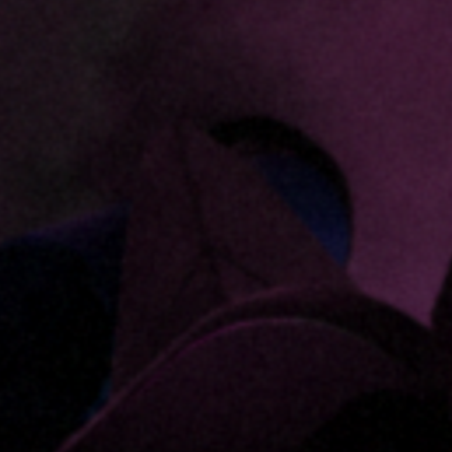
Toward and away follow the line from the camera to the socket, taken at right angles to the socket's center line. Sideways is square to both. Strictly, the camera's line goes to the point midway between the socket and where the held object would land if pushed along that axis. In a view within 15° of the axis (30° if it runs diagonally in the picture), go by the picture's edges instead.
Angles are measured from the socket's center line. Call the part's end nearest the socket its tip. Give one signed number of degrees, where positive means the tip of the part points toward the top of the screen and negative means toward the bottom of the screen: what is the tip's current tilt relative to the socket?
-1.7
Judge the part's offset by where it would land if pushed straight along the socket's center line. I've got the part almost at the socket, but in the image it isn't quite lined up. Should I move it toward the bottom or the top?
top
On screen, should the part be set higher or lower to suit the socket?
higher
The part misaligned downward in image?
Yes
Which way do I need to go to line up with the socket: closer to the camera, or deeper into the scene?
Deeper into the scene.
